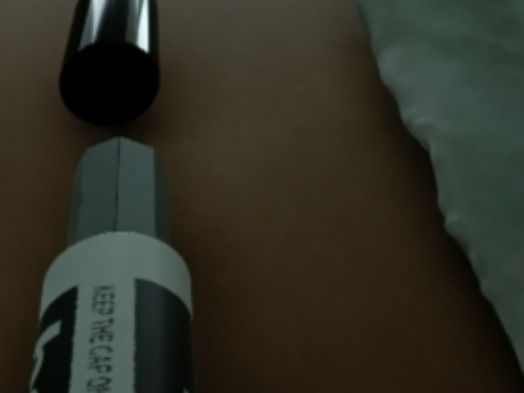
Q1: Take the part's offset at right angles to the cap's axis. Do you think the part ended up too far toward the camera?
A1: Yes

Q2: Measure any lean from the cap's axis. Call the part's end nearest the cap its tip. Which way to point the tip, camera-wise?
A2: Toward the camera.

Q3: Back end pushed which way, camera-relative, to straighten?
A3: Away from the camera.

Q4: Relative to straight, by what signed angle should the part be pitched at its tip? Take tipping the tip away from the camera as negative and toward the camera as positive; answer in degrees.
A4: +5°

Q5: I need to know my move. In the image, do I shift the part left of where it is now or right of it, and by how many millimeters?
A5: Left of it, 3.1 mm

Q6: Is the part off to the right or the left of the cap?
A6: It's off to the right.

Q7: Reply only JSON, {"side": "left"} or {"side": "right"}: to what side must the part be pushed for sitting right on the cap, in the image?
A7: {"side": "left"}
